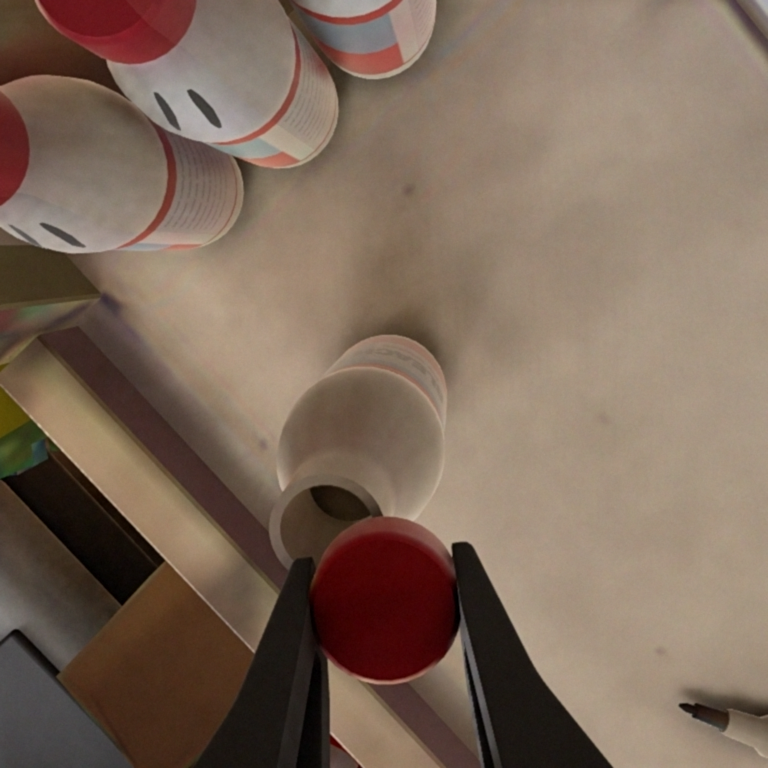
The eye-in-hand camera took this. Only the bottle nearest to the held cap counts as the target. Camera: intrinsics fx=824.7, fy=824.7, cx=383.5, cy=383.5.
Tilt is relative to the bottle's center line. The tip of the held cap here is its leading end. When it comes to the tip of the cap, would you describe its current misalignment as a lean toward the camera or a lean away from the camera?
Away
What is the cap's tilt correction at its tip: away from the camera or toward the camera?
The tip needs 10° toward the camera.
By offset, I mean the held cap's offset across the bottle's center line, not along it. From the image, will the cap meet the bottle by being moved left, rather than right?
Yes
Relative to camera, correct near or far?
Near
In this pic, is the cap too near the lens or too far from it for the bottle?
Too far
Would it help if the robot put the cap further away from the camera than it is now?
No
